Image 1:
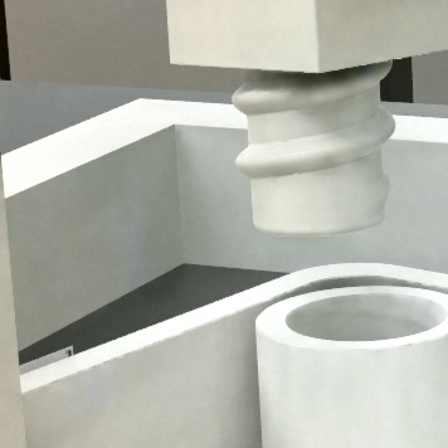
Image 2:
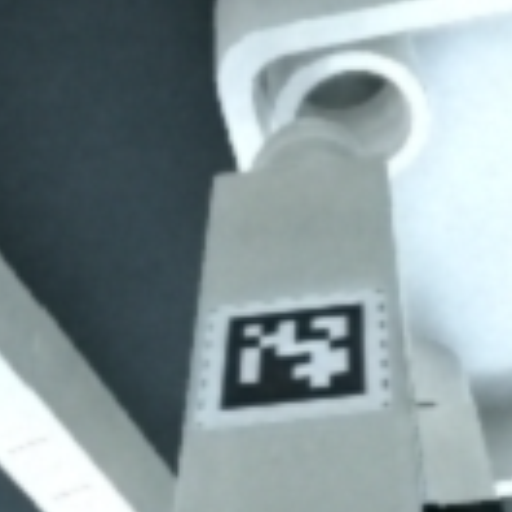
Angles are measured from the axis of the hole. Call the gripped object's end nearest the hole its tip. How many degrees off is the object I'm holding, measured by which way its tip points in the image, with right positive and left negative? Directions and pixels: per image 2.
3°
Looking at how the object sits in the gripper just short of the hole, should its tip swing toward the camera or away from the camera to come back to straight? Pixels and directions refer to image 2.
Its tip should swing 3° toward the camera.
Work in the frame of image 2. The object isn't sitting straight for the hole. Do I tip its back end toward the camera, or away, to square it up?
Away
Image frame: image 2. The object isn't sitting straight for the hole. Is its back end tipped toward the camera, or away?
Toward
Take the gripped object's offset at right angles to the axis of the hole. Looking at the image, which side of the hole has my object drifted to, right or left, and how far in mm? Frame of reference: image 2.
Left, 9 mm
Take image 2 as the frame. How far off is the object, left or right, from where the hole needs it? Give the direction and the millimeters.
9 mm left
